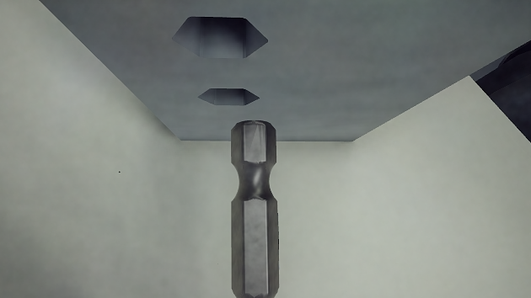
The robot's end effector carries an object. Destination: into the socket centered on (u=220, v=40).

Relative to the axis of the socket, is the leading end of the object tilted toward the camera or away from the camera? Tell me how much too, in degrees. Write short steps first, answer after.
Leading end at (253, 123)
20 mm back along its center line: (255, 253)
If it were straight, that would be at (253, 253)
The difference has a component of 0.1 px toward the camera
At about 0.98 px/mm, that's 0.1 / 0.98 = 0.1 mm
Its tail end leans asin(0.1 / 20) = 0° that way
So: 0°
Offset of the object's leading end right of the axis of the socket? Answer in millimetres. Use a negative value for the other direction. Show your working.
Leading end at (253, 123), socket at (220, 40)
Gap along the axis ≈ 9.3 mm
Pushed straight in, it lands at (253, 67)
Its miss has a component of 32.9 px right
Scale that way ≈ 6.75 px/mm
Offset = 32.9 / 6.75 = 4.9 mm
So: 4.9
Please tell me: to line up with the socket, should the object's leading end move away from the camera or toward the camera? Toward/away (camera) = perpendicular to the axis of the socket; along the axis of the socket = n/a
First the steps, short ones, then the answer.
Leading end at (253, 123), socket at (220, 40)
Gap along the axis ≈ 9.3 mm
Pushed straight in, it lands at (253, 67)
Its miss has a component of 26.3 px away from the camera
Scale that way ≈ 2.76 px/mm
Offset = 26.3 / 2.76 = 9.5 mm
So: toward
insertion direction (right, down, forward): [0.00, -0.99, 0.14]
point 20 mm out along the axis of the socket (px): (218, 188)
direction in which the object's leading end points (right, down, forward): [-0.02, -0.99, 0.15]
